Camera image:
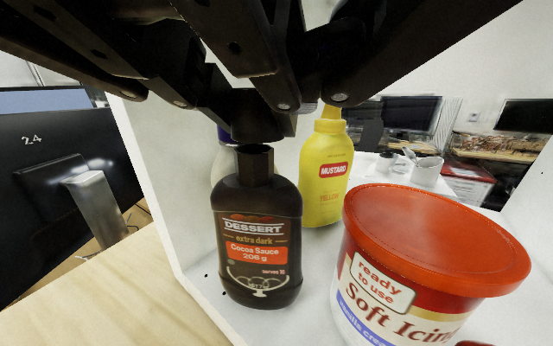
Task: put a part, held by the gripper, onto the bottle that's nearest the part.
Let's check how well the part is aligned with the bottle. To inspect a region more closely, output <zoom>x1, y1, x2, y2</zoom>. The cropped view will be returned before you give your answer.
<zoom>210, 90, 310, 190</zoom>
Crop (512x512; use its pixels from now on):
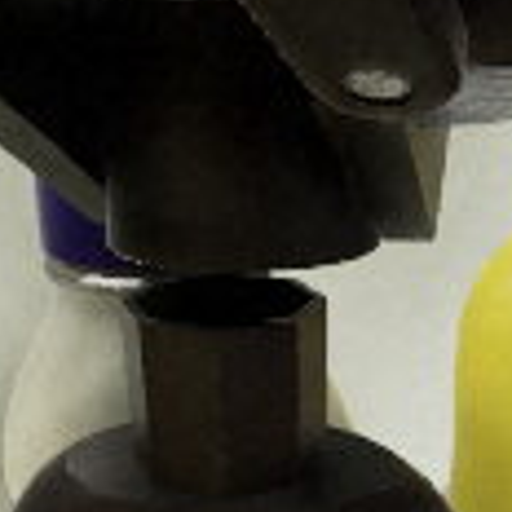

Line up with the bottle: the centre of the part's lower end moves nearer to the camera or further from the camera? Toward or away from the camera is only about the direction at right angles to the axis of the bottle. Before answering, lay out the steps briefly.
Bottom at (246, 240), bottle at (223, 298)
Gap along the axis ≈ 8.6 mm
Pushed straight on, it lands at (248, 310)
Its miss has a component of 13.1 px nearer to the camera
Scale that way ≈ 2.33 px/mm
Offset = 13.1 / 2.33 = 5.6 mm
Answer: further

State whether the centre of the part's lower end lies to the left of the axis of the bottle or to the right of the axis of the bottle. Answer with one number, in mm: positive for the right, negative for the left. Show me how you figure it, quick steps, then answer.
Bottom at (246, 240), bottle at (223, 298)
Gap along the axis ≈ 8.6 mm
Pushed straight on, it lands at (248, 310)
Its miss has a component of 25.0 px to the right
Scale that way ≈ 8.03 px/mm
Offset = 25.0 / 8.03 = 3.1 mm
Answer: 3.1
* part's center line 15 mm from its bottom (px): (242, 106)
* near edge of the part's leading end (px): (249, 274)
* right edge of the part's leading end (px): (379, 239)
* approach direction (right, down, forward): [-0.01, 0.91, 0.42]
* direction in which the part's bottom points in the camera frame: [-0.02, 0.91, 0.40]
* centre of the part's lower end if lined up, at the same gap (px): (219, 230)
